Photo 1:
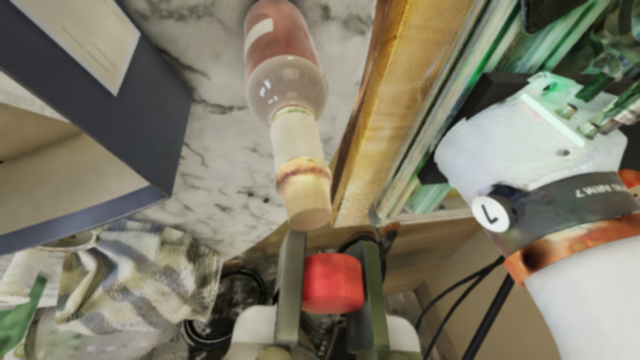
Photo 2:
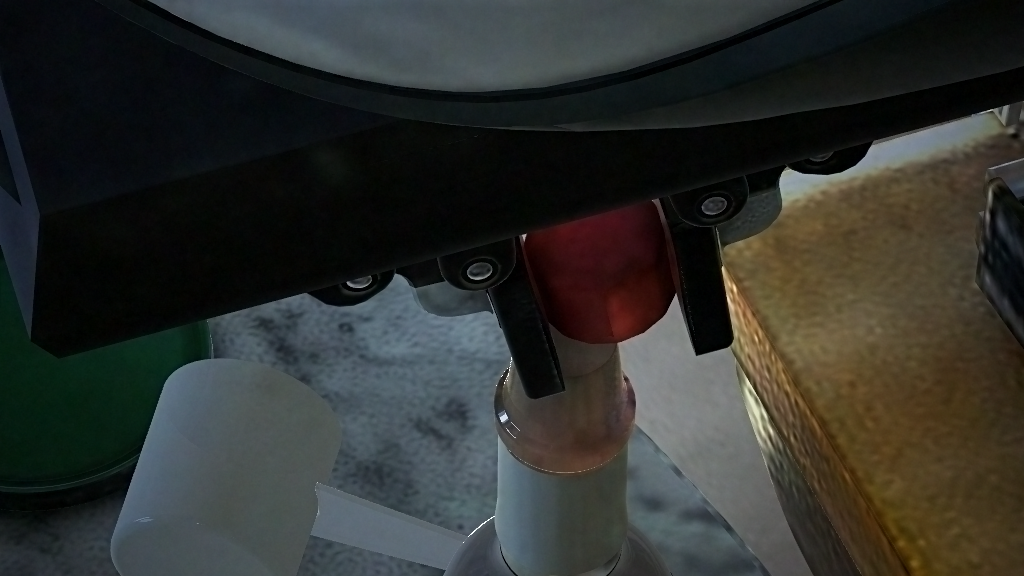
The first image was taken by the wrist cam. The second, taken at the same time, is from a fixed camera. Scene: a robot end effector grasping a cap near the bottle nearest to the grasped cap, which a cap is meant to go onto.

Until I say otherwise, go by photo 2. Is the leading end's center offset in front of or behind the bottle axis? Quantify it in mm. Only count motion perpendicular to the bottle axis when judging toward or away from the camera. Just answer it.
In front, 3 mm
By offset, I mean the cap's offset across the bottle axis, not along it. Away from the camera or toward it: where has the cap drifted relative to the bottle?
Toward it
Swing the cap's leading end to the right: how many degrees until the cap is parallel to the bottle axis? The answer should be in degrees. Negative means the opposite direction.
-11
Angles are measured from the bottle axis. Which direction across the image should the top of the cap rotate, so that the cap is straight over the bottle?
Right
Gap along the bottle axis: 18 mm
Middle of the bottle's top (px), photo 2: (566, 337)
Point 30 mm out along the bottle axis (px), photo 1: (324, 296)
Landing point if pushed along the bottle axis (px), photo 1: (320, 225)
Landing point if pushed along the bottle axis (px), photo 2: (603, 352)
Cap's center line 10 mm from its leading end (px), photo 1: (329, 292)
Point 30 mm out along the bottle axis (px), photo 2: (570, 223)
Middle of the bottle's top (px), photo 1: (310, 220)
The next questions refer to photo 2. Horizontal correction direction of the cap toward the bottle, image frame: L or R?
L
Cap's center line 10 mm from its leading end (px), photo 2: (598, 250)
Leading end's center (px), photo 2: (607, 285)
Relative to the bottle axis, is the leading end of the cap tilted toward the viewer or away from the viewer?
Away
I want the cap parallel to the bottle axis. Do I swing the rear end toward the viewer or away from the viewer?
Away
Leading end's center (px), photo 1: (329, 265)
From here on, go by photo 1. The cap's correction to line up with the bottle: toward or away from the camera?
Toward
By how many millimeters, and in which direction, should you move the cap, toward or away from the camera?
6 mm toward the camera
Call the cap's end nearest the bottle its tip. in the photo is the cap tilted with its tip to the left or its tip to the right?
right
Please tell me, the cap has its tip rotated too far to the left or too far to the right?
Too far to the right.
